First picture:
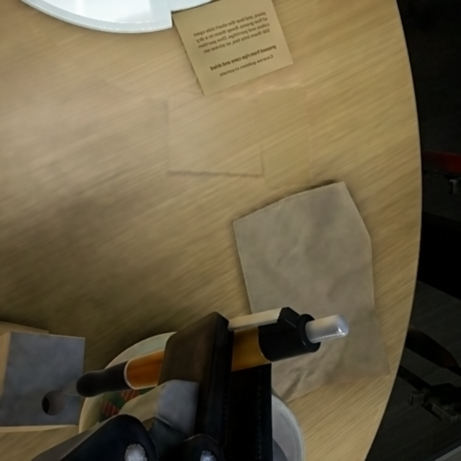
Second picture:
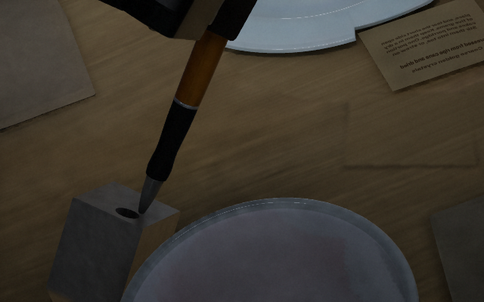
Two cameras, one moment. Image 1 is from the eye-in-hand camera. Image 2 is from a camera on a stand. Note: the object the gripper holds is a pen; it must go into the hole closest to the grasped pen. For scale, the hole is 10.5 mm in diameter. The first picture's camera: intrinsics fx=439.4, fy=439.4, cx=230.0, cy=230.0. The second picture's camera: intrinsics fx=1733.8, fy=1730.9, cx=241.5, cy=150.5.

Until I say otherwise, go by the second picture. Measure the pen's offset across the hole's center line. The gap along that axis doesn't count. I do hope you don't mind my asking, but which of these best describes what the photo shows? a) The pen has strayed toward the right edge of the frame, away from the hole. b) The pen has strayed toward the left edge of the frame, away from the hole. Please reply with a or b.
a
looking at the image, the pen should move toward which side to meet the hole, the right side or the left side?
the left side
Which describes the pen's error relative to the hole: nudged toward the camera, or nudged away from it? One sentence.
It's nudged away from the camera.
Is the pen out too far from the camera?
Yes
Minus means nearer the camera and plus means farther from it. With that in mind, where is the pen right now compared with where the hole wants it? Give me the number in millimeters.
+3.3 mm
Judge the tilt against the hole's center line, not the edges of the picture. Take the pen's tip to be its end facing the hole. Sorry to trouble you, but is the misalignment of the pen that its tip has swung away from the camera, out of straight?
Yes
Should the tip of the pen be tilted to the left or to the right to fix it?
The tip should be tilted to the right.
